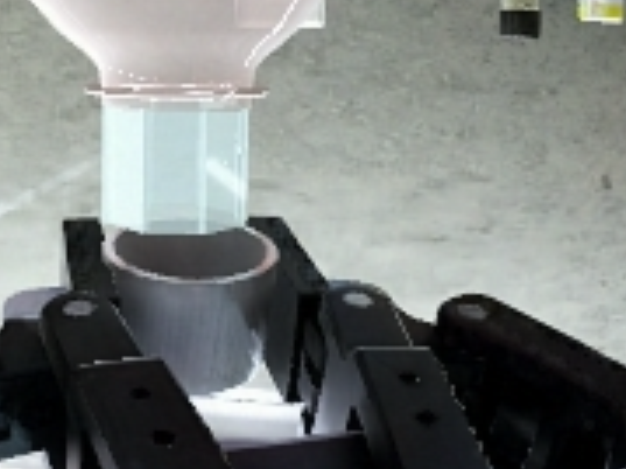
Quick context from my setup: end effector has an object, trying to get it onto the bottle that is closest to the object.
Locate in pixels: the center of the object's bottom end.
[190, 245]
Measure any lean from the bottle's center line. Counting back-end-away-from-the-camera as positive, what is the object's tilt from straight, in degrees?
9 degrees
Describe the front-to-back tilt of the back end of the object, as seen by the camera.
Leaning away from the camera
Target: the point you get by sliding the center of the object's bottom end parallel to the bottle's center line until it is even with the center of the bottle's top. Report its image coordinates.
[191, 218]
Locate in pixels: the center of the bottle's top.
[173, 217]
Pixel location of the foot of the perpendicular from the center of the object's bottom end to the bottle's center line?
[172, 244]
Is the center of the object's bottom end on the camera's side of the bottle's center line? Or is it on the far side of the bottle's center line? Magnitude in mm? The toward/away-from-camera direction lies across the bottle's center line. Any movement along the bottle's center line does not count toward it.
Can't tell exactly from this view: somewhere between 5 mm to the camera's side and 8 mm to the far side. A closer look or another angle would help.
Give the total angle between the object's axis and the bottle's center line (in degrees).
9
